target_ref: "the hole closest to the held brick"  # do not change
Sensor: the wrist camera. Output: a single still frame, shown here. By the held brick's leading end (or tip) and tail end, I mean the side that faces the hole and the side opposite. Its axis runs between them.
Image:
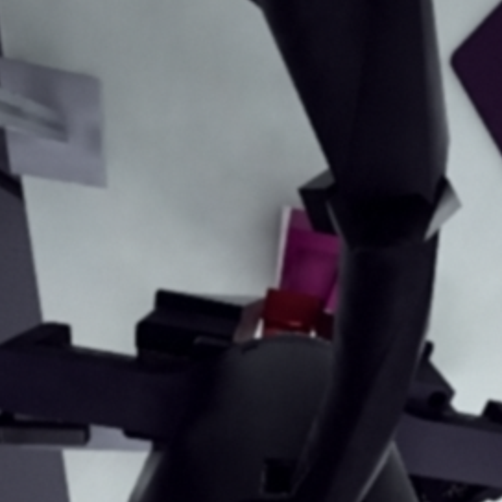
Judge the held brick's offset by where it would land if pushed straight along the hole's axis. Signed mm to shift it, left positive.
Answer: -14.4 mm

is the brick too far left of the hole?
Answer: yes

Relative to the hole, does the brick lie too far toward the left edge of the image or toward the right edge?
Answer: It lies too far toward the left edge.

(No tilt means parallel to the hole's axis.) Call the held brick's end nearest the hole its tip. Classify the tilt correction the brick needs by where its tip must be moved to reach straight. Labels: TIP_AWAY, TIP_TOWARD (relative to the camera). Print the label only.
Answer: TIP_AWAY

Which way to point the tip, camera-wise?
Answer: Away from the camera.

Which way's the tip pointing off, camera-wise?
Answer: Toward the camera.
